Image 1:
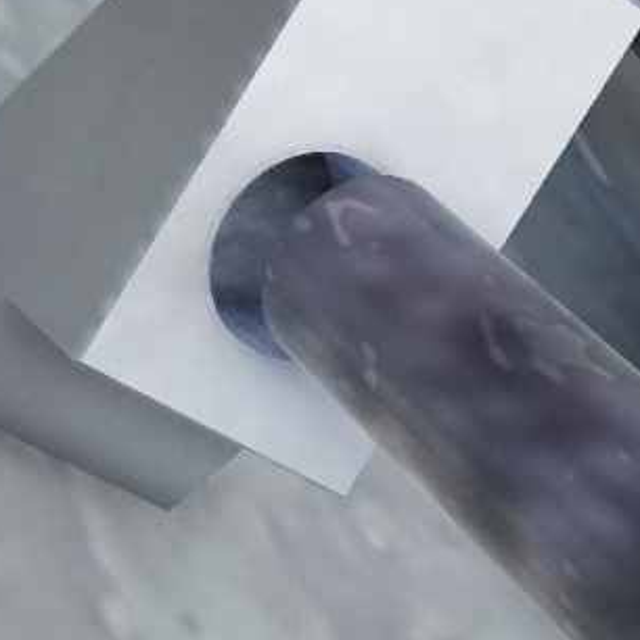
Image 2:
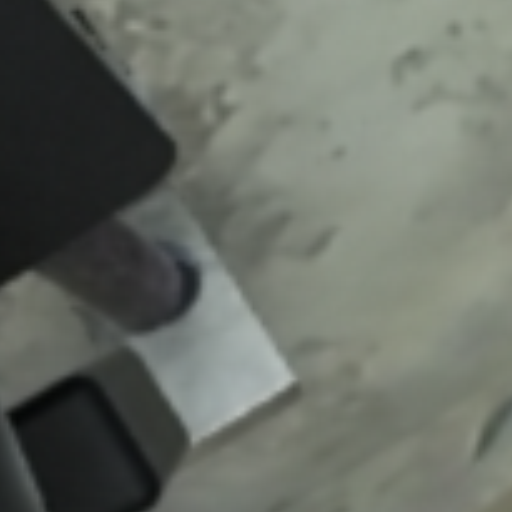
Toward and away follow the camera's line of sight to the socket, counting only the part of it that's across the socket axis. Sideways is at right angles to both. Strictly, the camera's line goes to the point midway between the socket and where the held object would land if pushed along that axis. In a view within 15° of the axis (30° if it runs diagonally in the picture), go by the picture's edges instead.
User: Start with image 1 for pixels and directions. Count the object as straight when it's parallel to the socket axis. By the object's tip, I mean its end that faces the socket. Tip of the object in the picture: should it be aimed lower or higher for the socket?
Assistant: lower
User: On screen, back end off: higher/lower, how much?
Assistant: Lower, 6°
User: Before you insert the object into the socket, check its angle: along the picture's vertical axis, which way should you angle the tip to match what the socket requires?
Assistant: Down
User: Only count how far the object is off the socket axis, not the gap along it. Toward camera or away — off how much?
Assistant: 4.5 mm away from the camera.
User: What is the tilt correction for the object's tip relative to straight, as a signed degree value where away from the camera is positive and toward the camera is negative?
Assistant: +8°
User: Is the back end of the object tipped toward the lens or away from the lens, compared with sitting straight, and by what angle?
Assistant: Away from the lens, 8°
